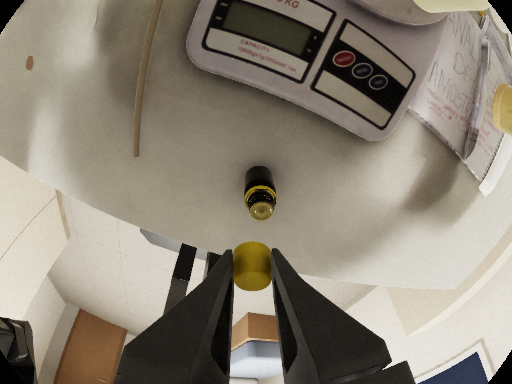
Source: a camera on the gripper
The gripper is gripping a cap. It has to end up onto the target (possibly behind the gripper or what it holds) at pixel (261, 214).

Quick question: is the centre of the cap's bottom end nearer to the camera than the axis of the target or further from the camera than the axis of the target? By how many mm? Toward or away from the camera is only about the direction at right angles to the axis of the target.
6.1 mm further
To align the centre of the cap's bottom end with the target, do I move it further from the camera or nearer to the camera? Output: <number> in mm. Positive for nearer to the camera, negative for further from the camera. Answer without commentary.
+6.1
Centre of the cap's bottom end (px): (252, 255)
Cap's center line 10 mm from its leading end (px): (252, 268)
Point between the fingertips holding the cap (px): (252, 257)
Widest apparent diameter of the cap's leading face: 38 px
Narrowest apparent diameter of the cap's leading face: 26 px
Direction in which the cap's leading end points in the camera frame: [-0.03, -0.49, 0.87]
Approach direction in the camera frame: [-0.03, -0.53, 0.85]
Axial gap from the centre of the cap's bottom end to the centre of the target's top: 28.9 mm
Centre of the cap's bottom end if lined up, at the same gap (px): (264, 247)
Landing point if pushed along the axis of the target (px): (251, 222)
